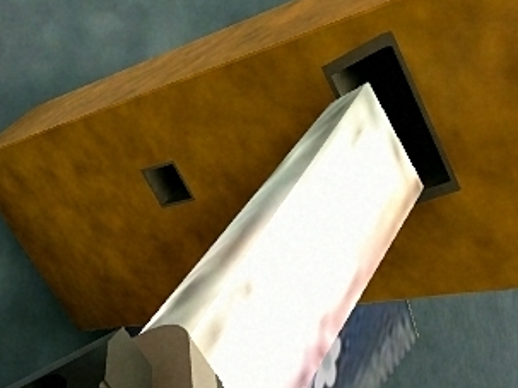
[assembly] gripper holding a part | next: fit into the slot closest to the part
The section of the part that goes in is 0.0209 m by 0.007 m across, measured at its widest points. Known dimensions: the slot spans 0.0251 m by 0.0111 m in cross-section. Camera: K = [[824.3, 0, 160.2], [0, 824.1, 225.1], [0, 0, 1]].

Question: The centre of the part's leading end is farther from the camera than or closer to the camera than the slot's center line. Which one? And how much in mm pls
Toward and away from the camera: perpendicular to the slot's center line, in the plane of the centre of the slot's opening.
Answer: 0 mm
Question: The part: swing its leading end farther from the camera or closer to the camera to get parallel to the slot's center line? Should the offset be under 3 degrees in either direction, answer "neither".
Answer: Farther
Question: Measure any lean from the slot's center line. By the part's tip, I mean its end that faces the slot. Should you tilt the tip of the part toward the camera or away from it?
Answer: away
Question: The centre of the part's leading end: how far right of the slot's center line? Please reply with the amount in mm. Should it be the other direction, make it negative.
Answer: 0
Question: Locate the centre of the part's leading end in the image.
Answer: (378, 140)
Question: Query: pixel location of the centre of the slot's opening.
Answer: (390, 127)
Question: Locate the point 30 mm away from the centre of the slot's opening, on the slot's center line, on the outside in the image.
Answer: (315, 236)
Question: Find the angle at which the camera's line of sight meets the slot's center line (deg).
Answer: 34.3
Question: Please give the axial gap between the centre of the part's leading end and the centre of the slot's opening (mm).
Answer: 5
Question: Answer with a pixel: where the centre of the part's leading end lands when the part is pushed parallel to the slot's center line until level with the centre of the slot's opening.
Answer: (389, 124)
